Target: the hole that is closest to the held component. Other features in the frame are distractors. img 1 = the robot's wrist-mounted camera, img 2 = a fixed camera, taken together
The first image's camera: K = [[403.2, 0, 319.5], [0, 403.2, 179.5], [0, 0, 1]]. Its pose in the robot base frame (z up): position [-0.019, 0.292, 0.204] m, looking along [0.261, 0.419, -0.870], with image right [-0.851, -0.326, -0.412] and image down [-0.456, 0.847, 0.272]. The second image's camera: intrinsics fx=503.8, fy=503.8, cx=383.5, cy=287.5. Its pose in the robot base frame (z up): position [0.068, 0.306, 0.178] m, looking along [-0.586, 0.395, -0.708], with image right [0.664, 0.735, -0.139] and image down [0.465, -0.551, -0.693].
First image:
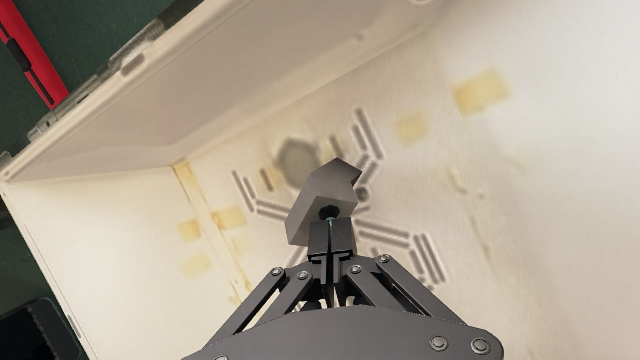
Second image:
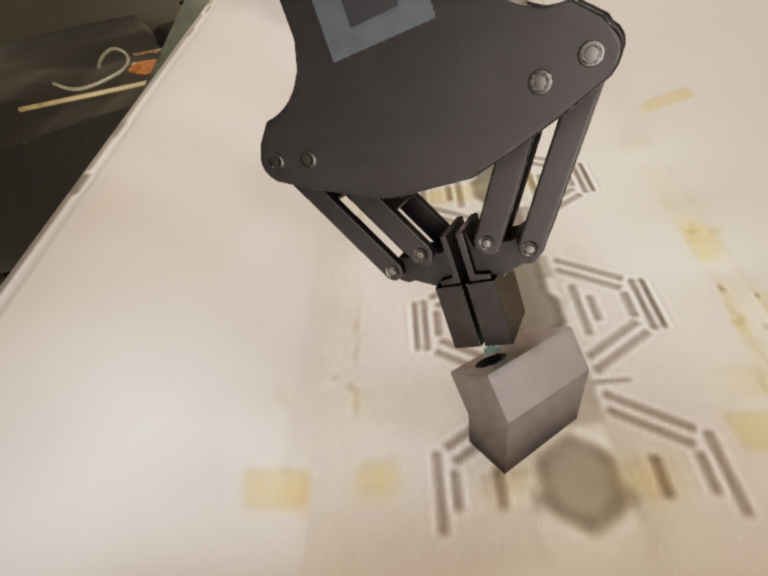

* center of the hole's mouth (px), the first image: x=328, y=213
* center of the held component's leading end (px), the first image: x=330, y=219
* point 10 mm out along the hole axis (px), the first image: x=334, y=231
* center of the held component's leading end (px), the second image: x=493, y=352
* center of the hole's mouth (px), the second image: x=490, y=360
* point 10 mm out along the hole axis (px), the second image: x=476, y=327
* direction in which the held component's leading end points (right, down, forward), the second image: [0.27, 0.96, 0.05]
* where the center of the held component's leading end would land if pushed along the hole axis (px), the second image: x=494, y=356
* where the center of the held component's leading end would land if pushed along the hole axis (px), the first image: x=329, y=218

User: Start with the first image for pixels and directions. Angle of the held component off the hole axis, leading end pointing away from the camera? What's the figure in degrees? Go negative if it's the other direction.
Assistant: -4.2

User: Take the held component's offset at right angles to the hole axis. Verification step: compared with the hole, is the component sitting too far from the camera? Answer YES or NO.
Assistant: YES

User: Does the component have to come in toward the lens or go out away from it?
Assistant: in

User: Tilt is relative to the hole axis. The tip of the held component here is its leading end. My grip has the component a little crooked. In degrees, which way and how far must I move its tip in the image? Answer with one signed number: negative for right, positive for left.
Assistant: 7.0°
